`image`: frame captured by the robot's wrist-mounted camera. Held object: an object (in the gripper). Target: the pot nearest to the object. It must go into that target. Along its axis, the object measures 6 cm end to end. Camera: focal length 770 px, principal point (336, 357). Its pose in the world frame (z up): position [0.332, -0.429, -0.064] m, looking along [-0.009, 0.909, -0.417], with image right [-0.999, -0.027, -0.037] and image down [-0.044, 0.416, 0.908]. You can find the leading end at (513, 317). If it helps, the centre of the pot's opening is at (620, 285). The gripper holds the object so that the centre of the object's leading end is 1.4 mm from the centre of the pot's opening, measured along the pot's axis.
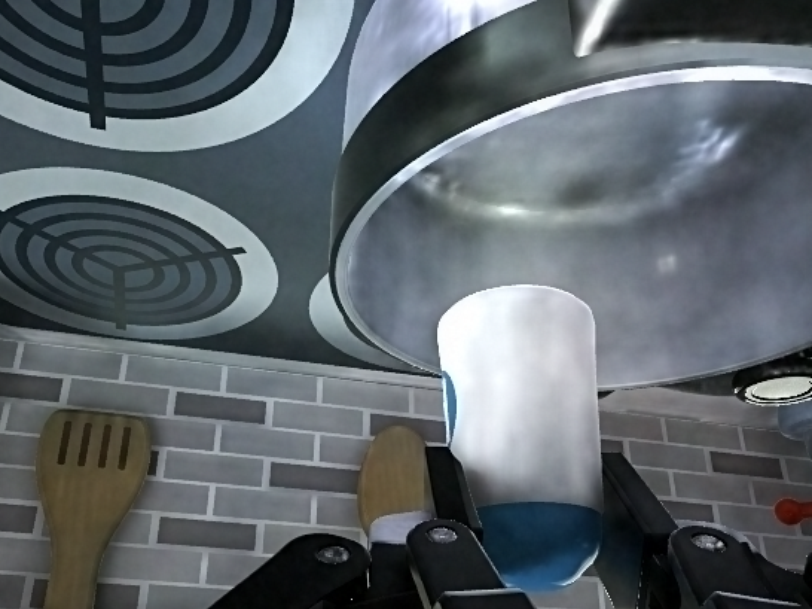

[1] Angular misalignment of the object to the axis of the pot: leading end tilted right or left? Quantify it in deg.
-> 0°
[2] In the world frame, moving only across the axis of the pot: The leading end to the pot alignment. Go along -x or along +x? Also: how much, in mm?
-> 19.5 mm -x
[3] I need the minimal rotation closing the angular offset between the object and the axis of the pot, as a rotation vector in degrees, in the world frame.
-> [0, 0, 0]
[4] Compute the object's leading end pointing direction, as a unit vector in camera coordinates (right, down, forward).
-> [0.03, -0.91, 0.41]
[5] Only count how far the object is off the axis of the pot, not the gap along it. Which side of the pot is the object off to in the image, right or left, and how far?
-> Left, 23.0 mm
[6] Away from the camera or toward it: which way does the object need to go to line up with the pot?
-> toward
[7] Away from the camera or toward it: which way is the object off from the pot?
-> away
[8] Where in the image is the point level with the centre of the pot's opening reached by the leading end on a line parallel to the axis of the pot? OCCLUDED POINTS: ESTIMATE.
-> (512, 311)
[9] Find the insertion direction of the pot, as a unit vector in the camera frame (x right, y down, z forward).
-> [0.04, -0.91, 0.42]
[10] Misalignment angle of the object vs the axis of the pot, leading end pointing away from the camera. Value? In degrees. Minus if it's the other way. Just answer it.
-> 0
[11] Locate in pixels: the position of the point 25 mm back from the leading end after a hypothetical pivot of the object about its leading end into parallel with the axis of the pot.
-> (520, 421)
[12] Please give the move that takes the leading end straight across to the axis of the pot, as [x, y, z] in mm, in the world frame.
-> [-19.5, -13.8, 0.0]
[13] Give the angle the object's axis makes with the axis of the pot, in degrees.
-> 0
